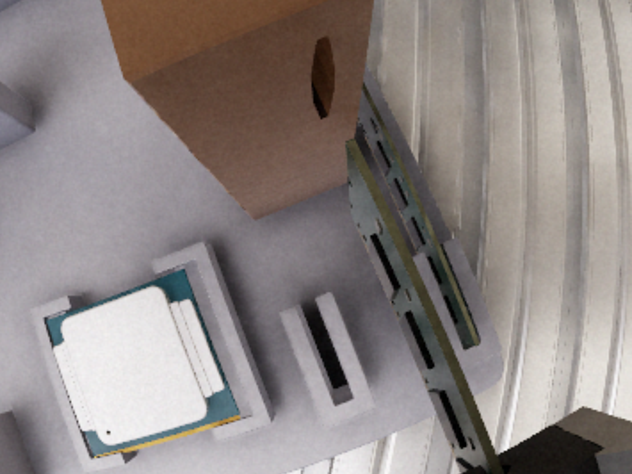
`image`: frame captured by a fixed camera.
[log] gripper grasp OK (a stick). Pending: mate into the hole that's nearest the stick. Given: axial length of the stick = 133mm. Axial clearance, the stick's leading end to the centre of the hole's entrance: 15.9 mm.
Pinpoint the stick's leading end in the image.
x=351, y=182
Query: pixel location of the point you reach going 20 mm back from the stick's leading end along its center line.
x=405, y=299
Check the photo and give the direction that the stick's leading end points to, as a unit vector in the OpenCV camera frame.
[-0.32, -0.83, 0.46]
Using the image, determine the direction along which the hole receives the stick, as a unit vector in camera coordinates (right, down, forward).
[-0.35, -0.89, 0.30]
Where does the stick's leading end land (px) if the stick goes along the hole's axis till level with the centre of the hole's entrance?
x=312, y=95
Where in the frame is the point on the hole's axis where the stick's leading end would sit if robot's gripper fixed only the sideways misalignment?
x=364, y=173
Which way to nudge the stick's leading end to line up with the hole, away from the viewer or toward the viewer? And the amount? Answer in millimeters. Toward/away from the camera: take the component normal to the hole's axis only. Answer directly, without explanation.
2.2 mm toward
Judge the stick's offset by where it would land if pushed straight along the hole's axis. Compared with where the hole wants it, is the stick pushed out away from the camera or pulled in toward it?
Pushed out
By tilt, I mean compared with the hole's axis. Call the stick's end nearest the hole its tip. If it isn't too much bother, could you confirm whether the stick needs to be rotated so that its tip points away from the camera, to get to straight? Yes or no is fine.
No
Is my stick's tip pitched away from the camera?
Yes.
